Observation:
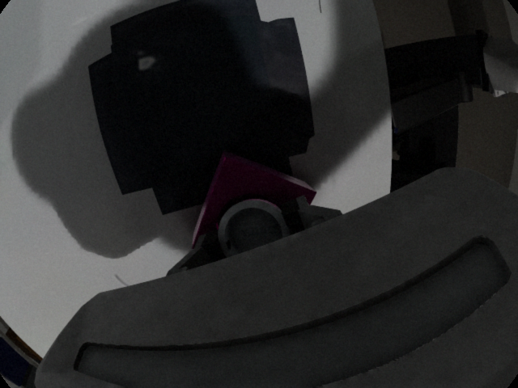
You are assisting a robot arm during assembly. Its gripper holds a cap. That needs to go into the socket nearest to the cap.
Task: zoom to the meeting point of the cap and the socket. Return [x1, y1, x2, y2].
[180, 150, 320, 290]
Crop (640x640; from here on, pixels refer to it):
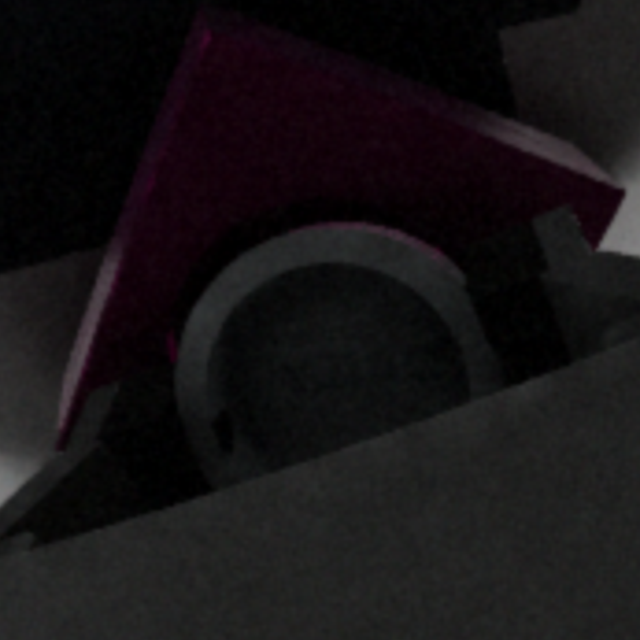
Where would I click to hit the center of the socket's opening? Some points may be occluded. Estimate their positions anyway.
(319, 338)
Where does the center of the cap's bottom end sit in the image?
(358, 363)
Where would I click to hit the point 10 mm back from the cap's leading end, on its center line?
(347, 379)
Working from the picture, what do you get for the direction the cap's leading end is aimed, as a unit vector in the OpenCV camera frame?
[0.15, -0.05, 0.99]
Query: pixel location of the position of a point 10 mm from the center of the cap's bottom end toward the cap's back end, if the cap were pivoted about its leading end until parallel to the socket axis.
(373, 403)
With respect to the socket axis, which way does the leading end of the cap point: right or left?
right
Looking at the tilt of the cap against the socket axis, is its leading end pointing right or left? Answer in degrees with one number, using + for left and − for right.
-13
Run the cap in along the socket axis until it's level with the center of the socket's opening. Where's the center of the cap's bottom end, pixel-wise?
(349, 336)
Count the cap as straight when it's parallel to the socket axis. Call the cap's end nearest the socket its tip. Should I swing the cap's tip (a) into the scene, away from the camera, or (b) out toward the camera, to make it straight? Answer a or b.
b
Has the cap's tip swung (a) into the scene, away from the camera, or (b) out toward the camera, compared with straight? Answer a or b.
a
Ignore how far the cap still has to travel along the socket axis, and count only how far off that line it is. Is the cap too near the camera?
No
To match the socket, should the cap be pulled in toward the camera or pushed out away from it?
Pulled in
